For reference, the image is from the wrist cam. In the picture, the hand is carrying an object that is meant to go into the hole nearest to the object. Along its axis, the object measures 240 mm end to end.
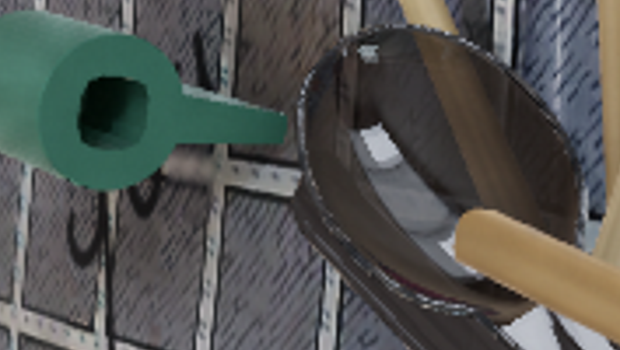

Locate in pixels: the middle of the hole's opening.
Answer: (113, 112)

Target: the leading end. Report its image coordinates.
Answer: (474, 235)

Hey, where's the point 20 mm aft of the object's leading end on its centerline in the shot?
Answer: (564, 279)

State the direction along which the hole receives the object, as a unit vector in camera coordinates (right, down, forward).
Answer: [-0.61, -0.14, 0.78]

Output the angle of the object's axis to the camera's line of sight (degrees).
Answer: 36°

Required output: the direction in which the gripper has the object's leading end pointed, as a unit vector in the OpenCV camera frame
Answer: [-0.57, -0.20, 0.80]

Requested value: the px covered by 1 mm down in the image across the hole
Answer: 5.9

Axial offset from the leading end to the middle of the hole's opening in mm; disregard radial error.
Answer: 110.2 mm

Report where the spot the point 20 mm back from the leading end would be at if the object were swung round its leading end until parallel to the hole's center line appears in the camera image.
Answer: (571, 269)

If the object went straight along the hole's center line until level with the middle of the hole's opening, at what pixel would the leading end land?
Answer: (101, 105)

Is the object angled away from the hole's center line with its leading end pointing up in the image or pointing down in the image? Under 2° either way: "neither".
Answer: up

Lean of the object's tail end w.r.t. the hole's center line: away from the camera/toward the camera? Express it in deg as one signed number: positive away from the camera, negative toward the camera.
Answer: -1

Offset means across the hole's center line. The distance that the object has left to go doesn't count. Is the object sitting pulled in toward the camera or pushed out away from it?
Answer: Pulled in toward the camera, 2.7 mm.

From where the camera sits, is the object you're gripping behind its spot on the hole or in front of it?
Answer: In front
